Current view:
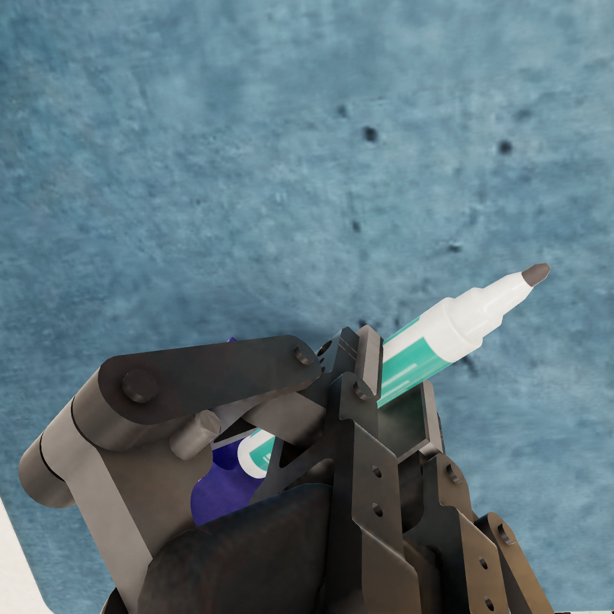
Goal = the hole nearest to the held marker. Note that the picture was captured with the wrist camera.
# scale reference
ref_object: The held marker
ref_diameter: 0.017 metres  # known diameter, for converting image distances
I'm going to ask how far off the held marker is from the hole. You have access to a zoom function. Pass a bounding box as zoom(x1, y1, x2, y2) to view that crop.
zoom(180, 410, 350, 580)
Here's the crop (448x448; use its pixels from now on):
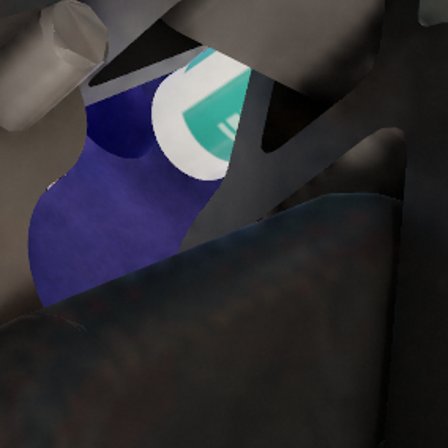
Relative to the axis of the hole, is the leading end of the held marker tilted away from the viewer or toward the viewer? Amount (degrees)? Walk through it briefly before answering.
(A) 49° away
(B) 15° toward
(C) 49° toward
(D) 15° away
Leading end at x=197, y=125
10 mm back along its center line: x=236, y=100
If it were straight, that would be at x=241, y=87
The difference has a component of 9.5 px toward the viewer
At about 3.68 px/mm, that's 9.5 / 3.68 = 2.6 mm
Its back end leans asin(2.6 / 10) = 15° that way, so its leading end points away from the viewer
Final answer: D
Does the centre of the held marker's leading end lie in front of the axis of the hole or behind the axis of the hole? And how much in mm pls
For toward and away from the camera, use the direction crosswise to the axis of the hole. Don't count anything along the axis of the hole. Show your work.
Leading end at x=197, y=125, hole at x=111, y=105
Gap along the axis ≈ 11.8 mm
Pushed straight in, it lands at x=147, y=168
Its miss has a component of 11.0 px toward the viewer
Scale that way ≈ 3.98 px/mm
Offset = 11.0 / 3.98 = 2.8 mm
Final answer: 2.8 mm in front
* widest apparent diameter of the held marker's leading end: 115 px
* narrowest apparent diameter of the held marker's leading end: 86 px
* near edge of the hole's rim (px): x=82, y=129
